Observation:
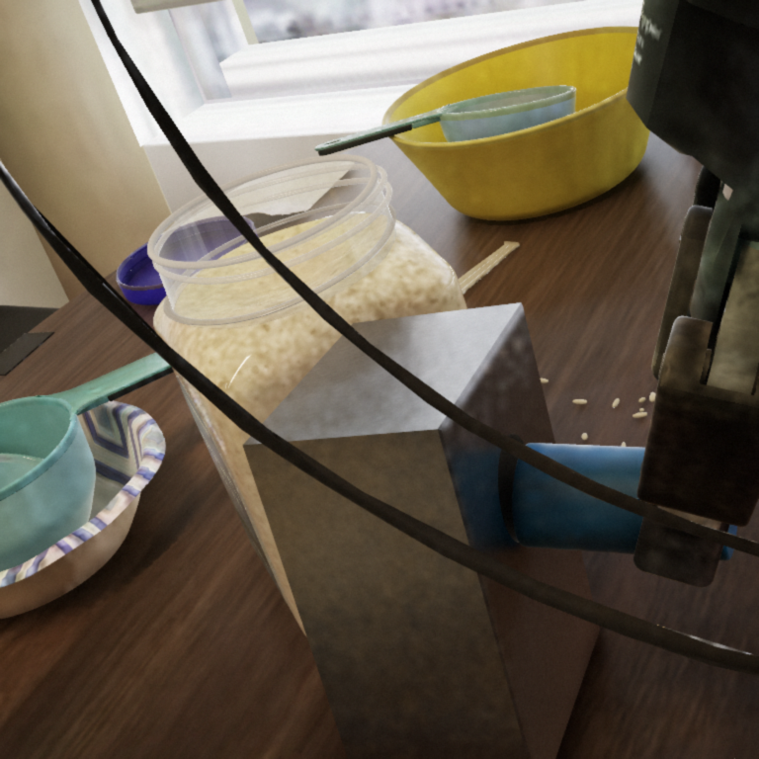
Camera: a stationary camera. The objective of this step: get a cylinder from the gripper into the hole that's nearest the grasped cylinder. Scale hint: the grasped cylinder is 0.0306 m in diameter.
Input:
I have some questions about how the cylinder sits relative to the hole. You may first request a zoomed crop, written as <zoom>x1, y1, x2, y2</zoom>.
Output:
<zoom>440, 410, 640, 610</zoom>
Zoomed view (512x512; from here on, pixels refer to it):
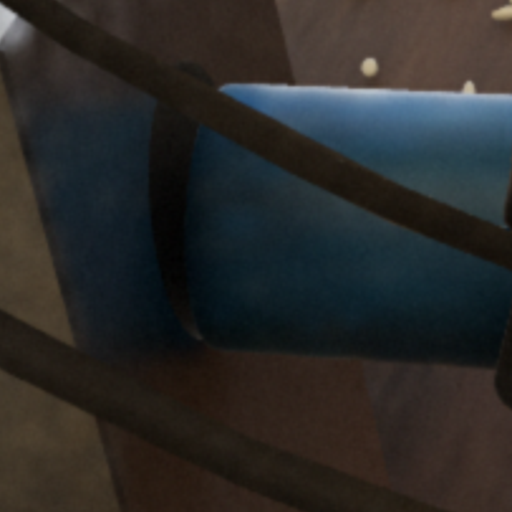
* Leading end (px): (218, 216)
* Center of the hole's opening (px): (196, 199)
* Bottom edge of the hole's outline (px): (206, 340)
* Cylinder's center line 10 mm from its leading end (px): (303, 221)
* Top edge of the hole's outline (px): (187, 58)
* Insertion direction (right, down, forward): [-0.90, 0.09, 0.42]
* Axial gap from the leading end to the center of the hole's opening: 2 mm
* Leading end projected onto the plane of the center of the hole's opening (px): (198, 217)

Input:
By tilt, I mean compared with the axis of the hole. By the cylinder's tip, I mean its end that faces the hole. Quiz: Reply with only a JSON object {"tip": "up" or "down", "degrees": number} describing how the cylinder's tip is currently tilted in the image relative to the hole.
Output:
{"tip": "up", "degrees": 7}

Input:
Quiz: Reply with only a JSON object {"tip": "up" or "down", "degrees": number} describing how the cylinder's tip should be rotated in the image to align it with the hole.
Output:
{"tip": "down", "degrees": 7}

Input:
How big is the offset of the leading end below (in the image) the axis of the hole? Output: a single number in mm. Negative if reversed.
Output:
2

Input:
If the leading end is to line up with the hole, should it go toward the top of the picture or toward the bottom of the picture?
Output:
Up

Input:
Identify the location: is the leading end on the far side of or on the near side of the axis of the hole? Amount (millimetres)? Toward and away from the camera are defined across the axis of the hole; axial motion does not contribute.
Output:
0 mm

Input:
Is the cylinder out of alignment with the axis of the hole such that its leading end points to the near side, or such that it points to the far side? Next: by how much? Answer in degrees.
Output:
4° to the near side

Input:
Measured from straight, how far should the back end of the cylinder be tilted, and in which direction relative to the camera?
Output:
4°, toward the camera
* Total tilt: 7°
